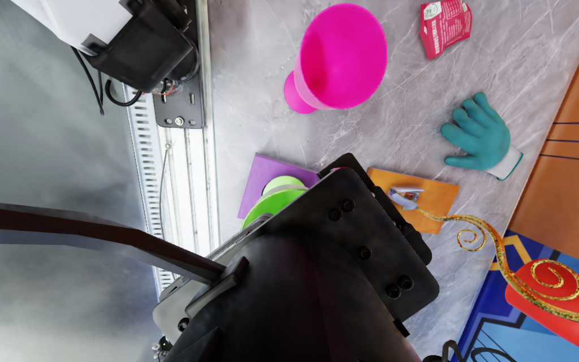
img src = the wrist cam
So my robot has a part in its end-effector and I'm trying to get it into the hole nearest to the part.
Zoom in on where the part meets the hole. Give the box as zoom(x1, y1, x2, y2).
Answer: zoom(230, 150, 330, 250)
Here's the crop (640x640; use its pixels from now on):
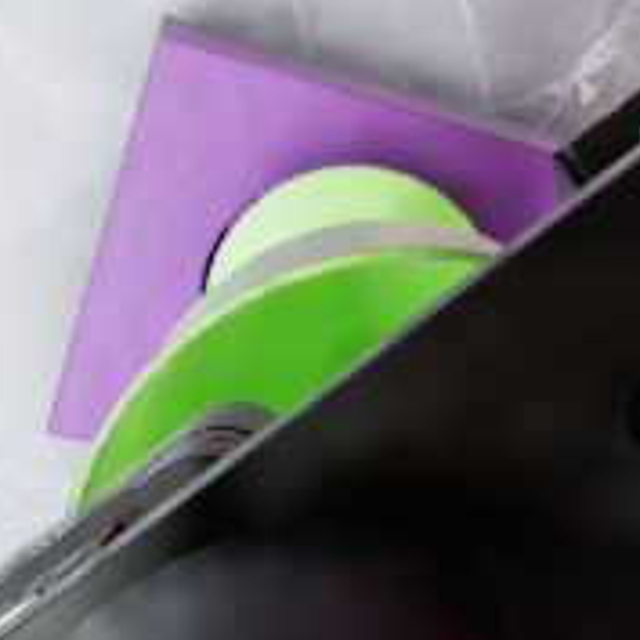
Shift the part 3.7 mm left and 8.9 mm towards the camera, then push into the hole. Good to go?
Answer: No. That move goes the wrong way. Tilt the part's back end 11° away from the camera, pivoting on its leading end. Shift the part 3.7 mm left and 8.9 mm away from the camera. Then slide it straight in.
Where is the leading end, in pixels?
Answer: (353, 312)
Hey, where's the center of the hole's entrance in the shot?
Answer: (335, 300)
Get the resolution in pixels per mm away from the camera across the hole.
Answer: 3.3
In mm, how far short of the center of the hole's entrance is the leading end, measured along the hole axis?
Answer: Can't tell exactly from this far: roughly 7 to 42 mm. A closer look would help.
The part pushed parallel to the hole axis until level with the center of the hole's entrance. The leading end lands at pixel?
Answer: (340, 268)
